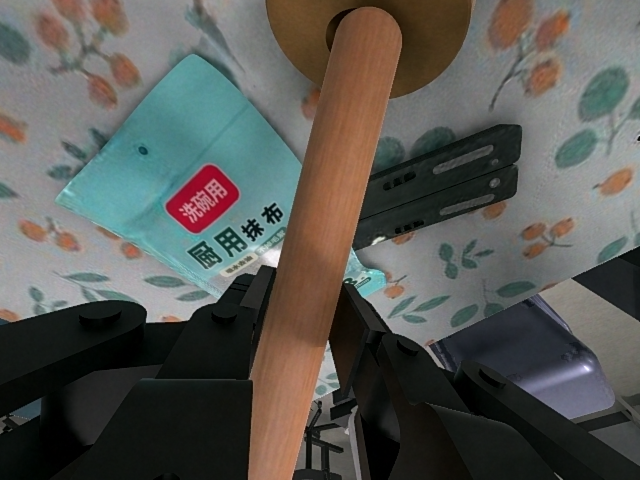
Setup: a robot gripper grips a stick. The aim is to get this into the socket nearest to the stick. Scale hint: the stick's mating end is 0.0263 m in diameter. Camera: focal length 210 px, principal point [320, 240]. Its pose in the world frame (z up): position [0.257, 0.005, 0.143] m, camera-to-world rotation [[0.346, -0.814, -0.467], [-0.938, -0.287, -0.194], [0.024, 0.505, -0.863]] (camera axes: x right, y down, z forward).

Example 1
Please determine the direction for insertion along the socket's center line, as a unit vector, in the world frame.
[0.91, 0.08, -0.41]
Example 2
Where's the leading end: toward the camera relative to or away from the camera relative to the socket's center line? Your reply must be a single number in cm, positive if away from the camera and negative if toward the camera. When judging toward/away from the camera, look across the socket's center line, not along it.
-0.64
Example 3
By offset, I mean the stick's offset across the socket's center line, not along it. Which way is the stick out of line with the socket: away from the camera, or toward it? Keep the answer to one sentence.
It is out of line toward the camera.
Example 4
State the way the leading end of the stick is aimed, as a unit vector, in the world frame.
[0.89, 0.06, -0.45]
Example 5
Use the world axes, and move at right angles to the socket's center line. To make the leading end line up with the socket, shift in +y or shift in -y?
+y
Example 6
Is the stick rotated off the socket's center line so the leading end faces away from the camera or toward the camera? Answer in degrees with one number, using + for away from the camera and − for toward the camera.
+3
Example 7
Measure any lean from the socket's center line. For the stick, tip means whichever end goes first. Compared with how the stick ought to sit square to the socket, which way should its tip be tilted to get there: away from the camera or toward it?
Toward it
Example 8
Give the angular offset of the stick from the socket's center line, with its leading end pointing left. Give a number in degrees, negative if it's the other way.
-1
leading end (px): [369, 38]
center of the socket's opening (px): [359, 44]
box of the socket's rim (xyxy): [325, 7, 395, 70]
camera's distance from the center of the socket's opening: 12.1 cm
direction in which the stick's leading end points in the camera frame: [0.24, -0.97, -0.04]
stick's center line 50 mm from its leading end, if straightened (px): [338, 167]
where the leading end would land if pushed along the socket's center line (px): [370, 32]
